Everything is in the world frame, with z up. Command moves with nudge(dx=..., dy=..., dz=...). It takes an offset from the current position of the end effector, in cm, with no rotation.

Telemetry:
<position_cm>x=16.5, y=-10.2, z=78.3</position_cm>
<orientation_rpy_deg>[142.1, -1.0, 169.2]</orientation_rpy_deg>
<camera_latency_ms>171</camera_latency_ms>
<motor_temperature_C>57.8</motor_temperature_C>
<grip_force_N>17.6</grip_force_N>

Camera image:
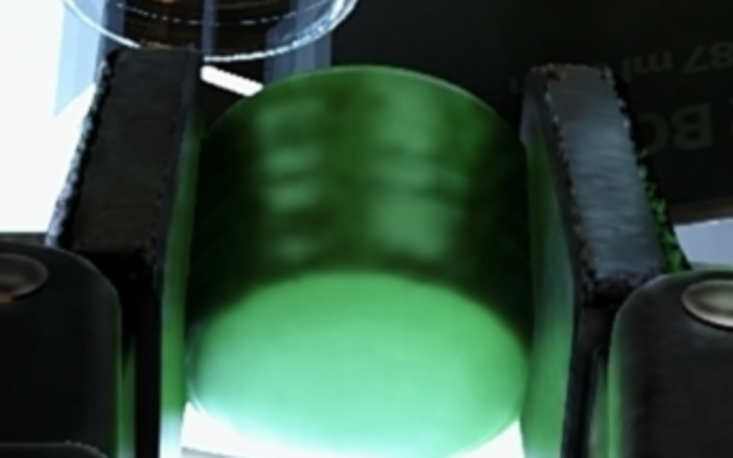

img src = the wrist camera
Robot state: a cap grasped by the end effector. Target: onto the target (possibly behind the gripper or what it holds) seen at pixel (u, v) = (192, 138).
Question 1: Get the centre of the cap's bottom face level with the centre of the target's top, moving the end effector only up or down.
nudge(dx=0.0, dy=0.0, dz=-0.5)
